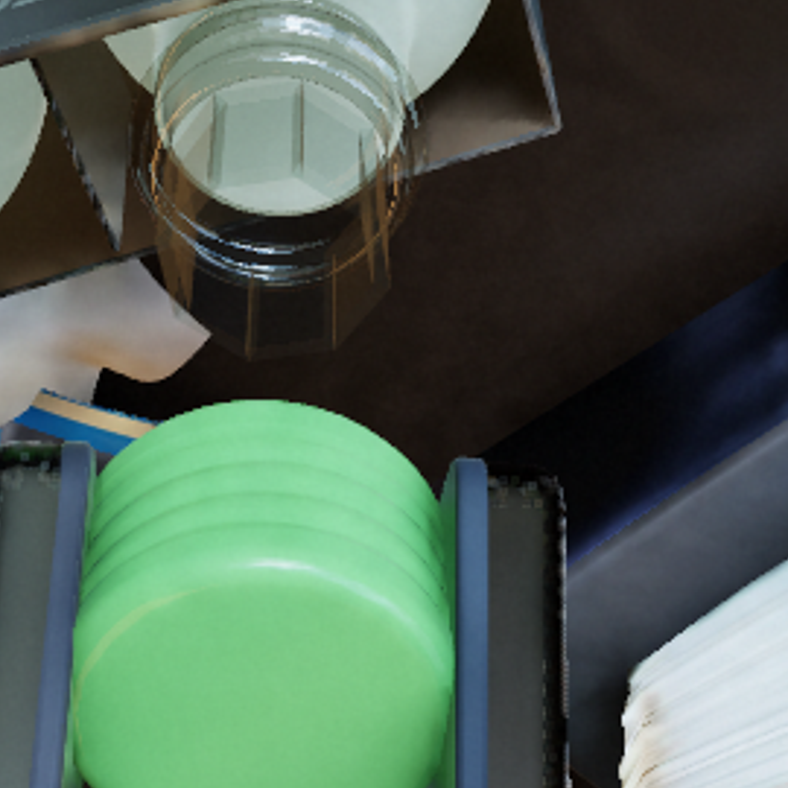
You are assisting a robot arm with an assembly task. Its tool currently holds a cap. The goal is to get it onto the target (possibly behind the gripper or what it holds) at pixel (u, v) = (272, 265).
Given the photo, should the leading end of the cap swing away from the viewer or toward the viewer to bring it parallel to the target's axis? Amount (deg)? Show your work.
If it were straight, the cap would be seen about 41° from end-on
It's seen about 38° from end-on
Its rear end leans 41 - 38 = 3° toward the viewer, so its leading end points away from the viewer
So: 3° toward
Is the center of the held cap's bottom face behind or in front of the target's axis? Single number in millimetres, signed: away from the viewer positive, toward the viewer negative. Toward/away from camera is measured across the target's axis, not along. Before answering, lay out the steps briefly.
Leading end at (260, 548), target at (272, 265)
Gap along the axis ≈ 42.2 mm
Pushed straight on, it lands at (276, 220)
Its miss has a component of 46.0 px toward the viewer
Scale that way ≈ 10.11 px/mm
Offset = 46.0 / 10.11 = 4.5 mm
So: -4.5
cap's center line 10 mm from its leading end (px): (258, 643)
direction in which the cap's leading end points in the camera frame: [0.01, -0.62, 0.78]
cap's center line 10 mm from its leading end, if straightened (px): (256, 650)
